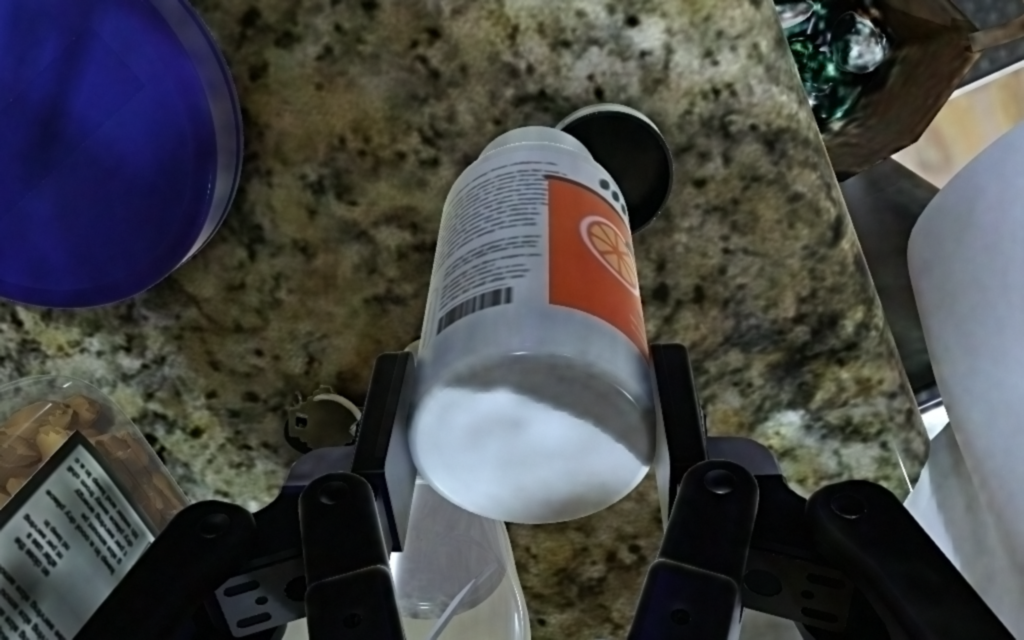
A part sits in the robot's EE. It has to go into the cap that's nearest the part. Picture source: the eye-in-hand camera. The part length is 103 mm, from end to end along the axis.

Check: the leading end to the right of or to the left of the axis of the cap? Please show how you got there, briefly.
Leading end at [535, 184], cap at [606, 178]
Gap along the axis ≈ 6.7 mm
Pushed straight in, it lands at [535, 178]
Its miss has a component of 70.5 px to the left
Scale that way ≈ 3.37 px/mm
Offset = 70.5 / 3.37 = 20.9 mm
Answer: Left
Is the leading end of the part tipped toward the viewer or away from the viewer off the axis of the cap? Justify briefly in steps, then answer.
If it were straight, the part would be seen about 16° from end-on
It's seen about 30° from end-on
Its tail end leans 30 - 16 = 14° away from the viewer, so its leading end points toward the viewer
Answer: Toward
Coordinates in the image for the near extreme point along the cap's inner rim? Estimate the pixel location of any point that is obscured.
[601, 115]
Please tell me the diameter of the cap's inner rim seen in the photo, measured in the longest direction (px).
127
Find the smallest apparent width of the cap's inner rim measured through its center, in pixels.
121
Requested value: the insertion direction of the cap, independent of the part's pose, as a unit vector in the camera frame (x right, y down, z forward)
[0.04, -0.42, 0.91]
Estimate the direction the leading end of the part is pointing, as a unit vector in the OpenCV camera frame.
[0.03, -0.63, 0.78]
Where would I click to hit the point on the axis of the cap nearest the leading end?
[608, 184]
